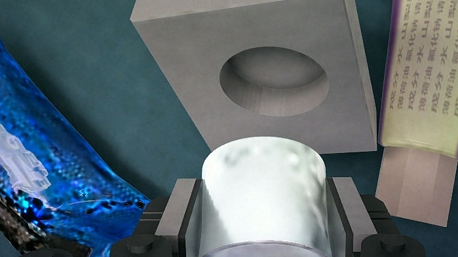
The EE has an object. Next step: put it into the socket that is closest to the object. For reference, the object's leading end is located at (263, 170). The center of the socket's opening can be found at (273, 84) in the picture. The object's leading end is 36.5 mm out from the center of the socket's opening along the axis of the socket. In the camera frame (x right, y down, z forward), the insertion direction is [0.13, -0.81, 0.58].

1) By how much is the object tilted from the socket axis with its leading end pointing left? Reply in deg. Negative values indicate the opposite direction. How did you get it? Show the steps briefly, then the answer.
Leading end at (263, 170)
20 mm back along its center line: (264, 235)
If it were straight, that would be at (255, 236)
The difference has a component of 8.6 px right
At about 3.84 px/mm, that's 8.6 / 3.84 = 2.2 mm
Its back end leans asin(2.2 / 20) = 6° that way, so its leading end points left
Answer: 6
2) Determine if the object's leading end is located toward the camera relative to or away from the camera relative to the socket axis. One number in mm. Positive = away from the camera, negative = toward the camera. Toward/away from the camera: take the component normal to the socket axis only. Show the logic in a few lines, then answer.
Leading end at (263, 170), socket at (273, 84)
Gap along the axis ≈ 36.5 mm
Pushed straight in, it lands at (275, 72)
Its miss has a component of 11.9 px toward the camera
Scale that way ≈ 1.97 px/mm
Offset = 11.9 / 1.97 = 6.0 mm
Answer: -6.0
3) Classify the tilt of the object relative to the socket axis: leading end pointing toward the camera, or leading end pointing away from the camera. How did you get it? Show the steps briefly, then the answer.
If it were straight, the object would be seen about 60° from end-on
It's seen about 58° from end-on
Its back end leans 60 - 58 = 2° toward the camera, so its leading end points away from the camera
Answer: Away
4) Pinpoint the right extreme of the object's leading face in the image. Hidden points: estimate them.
(324, 172)
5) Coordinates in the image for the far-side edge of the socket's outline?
(269, 115)
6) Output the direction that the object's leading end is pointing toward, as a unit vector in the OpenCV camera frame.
[0.02, -0.79, 0.61]
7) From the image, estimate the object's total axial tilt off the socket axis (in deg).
7
